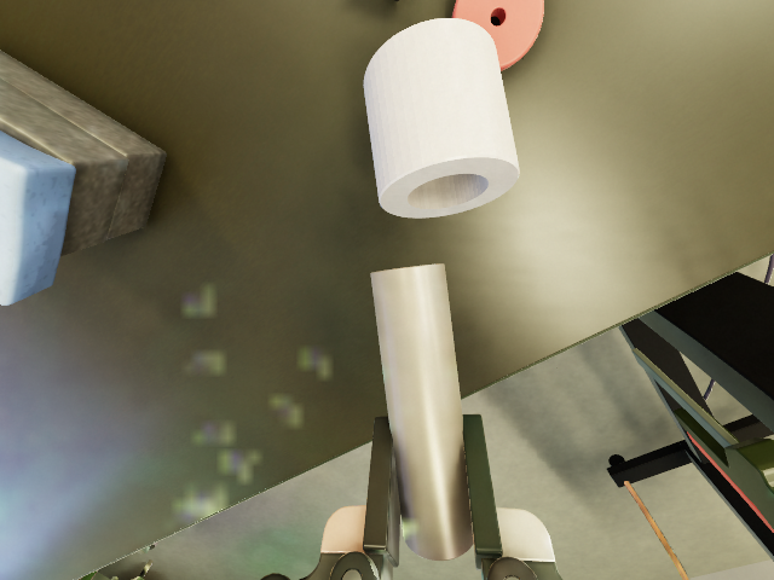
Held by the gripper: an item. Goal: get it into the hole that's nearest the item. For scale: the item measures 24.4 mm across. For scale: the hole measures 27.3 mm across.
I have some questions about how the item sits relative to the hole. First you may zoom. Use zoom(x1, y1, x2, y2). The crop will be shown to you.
zoom(150, 50, 620, 520)
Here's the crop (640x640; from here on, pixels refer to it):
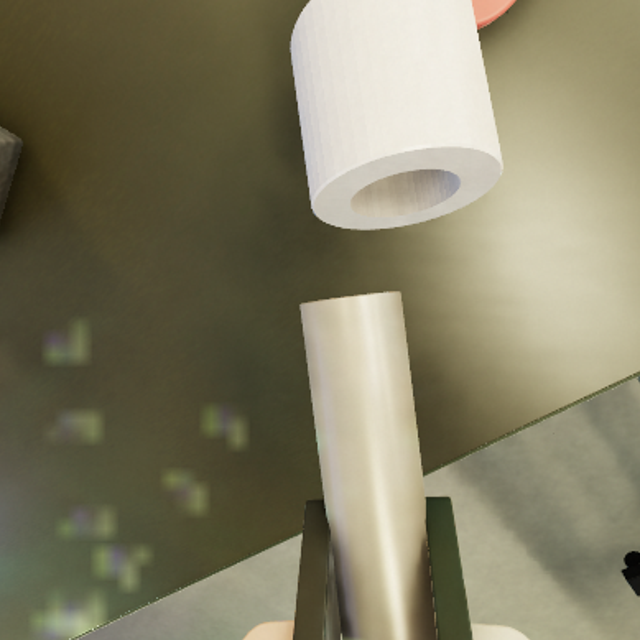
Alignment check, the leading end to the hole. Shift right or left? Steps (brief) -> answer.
Leading end at [349, 298], hole at [404, 196]
Gap along the axis ≈ 23.8 mm
Pushed straight in, it lands at [336, 205]
Its miss has a component of 68.3 px left
Scale that way ≈ 4.05 px/mm
Offset = 68.3 / 4.05 = 16.9 mm
Answer: right
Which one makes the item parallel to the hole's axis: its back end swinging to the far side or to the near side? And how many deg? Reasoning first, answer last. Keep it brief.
If it were straight, the item would be seen about 79° from end-on
It's seen about 88° from end-on
Its back end leans 88 - 79 = 9° to the far side, so its leading end points to the near side
Answer: near side, 9 degrees
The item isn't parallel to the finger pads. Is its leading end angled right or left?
left
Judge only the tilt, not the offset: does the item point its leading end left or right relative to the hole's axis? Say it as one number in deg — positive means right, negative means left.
2
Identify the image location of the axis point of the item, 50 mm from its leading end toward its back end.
[374, 500]
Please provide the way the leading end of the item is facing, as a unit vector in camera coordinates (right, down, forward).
[-0.12, -0.99, -0.02]
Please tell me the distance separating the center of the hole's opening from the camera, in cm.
11.9 cm
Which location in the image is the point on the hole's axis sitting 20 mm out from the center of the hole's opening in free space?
[416, 273]
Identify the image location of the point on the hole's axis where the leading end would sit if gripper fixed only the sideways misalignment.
[419, 288]
